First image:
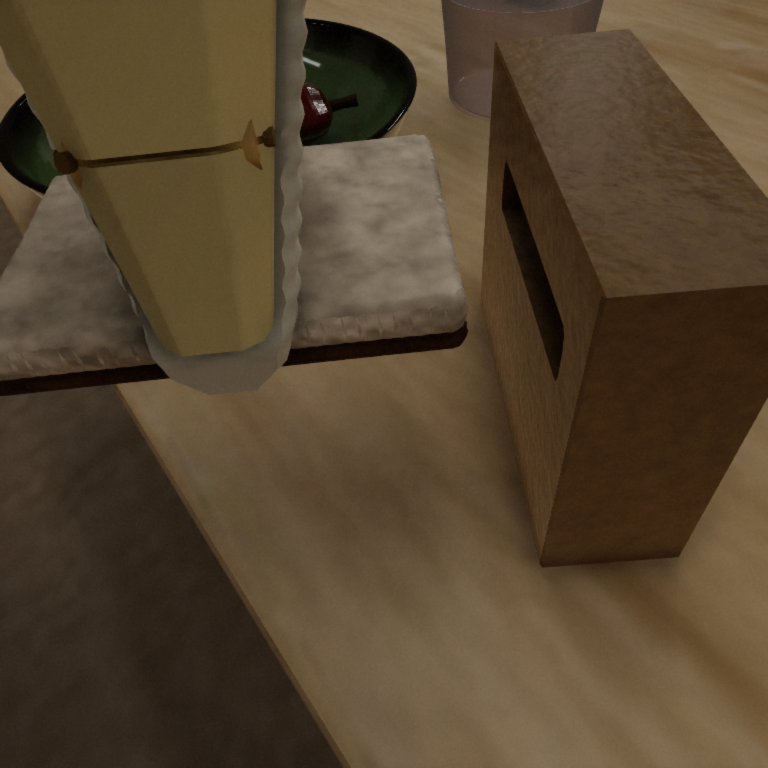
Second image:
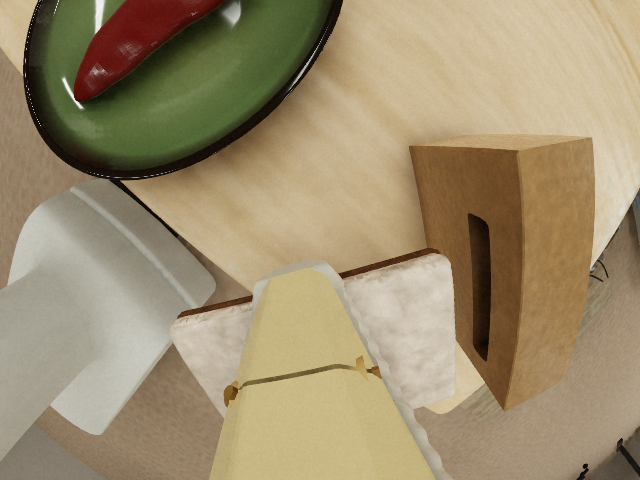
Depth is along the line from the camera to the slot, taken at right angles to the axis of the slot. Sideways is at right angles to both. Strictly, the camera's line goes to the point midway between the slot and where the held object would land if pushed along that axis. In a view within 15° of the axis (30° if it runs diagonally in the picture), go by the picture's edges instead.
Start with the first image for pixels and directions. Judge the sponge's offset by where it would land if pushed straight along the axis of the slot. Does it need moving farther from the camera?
Yes.

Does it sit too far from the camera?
No.

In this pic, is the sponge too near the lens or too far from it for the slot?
Too near

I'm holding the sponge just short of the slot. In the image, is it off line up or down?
up

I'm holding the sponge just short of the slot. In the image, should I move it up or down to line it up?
down
